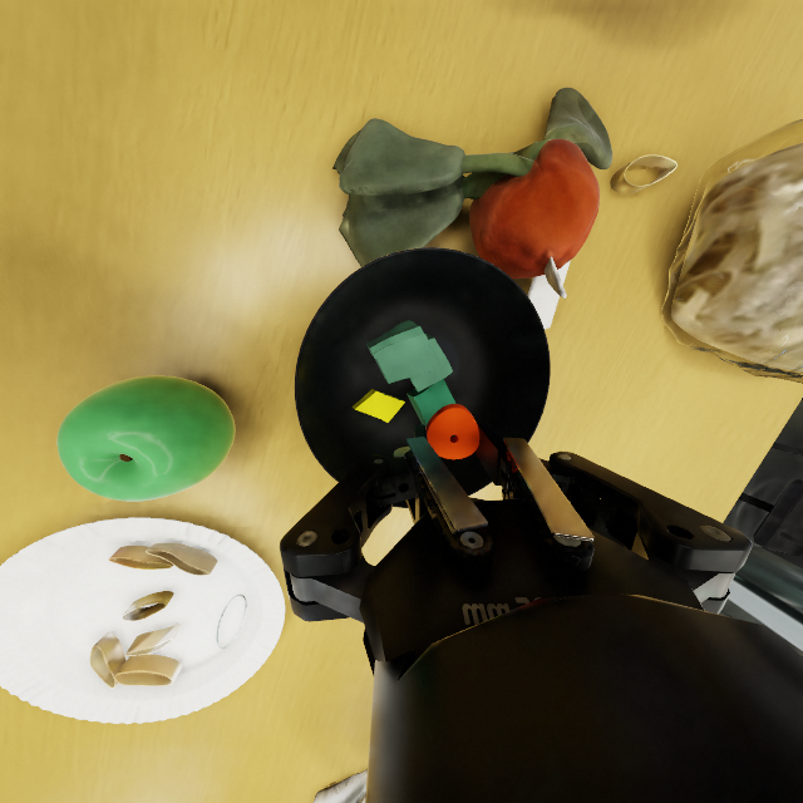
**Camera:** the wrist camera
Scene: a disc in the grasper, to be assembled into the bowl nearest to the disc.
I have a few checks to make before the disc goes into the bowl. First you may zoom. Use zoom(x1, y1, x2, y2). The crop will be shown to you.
zoom(190, 150, 670, 630)
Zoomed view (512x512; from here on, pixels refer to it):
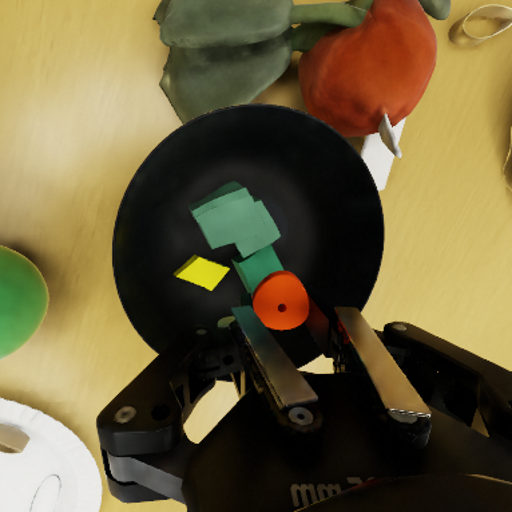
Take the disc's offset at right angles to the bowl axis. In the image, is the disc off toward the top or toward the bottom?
Bottom
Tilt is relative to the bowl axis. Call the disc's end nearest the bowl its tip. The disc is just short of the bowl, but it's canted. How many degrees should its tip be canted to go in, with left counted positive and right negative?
+10°
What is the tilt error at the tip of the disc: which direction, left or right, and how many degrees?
Right, 10°
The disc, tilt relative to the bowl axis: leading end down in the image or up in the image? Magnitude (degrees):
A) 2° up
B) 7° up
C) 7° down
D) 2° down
B
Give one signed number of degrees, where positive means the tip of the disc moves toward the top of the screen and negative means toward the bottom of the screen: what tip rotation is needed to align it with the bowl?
-7
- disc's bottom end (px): (278, 297)
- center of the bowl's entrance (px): (260, 261)
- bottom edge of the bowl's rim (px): (256, 379)
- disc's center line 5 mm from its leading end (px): (280, 301)
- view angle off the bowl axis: 23°
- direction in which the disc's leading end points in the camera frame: [-0.01, -0.37, 0.93]
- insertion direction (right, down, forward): [-0.19, -0.25, 0.95]
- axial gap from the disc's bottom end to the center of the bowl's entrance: 5.3 mm
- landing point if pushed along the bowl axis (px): (275, 294)
